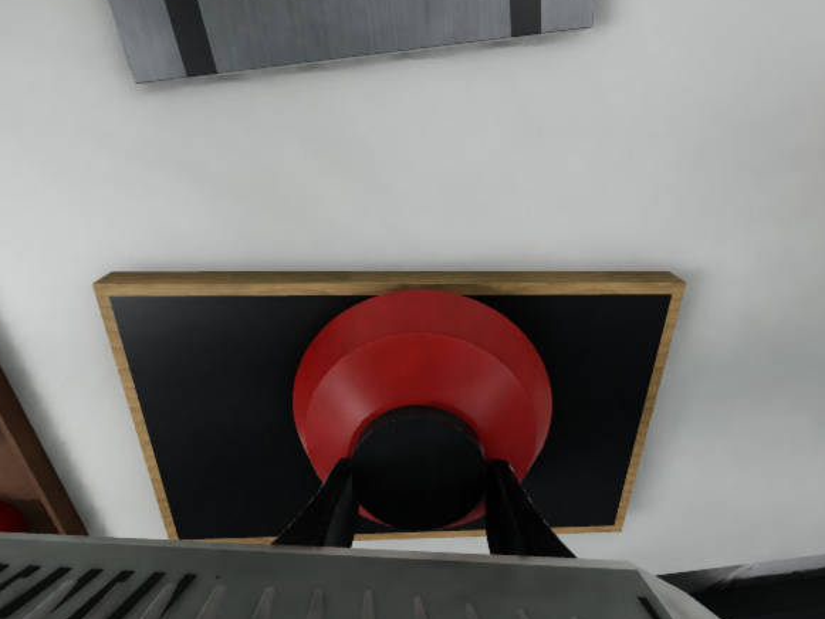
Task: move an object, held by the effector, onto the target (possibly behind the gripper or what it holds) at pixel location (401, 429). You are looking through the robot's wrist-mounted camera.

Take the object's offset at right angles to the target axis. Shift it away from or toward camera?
Away

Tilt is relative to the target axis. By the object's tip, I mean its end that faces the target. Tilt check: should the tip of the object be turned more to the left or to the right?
left

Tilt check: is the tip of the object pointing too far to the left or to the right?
right

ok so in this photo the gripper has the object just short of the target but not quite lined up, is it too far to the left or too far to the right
too far to the right

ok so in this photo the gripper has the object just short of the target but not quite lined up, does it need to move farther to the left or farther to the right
farther to the left

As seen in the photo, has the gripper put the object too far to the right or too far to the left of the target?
It has put it too far to the right.

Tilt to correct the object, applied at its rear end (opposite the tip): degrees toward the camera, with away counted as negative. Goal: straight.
-5°
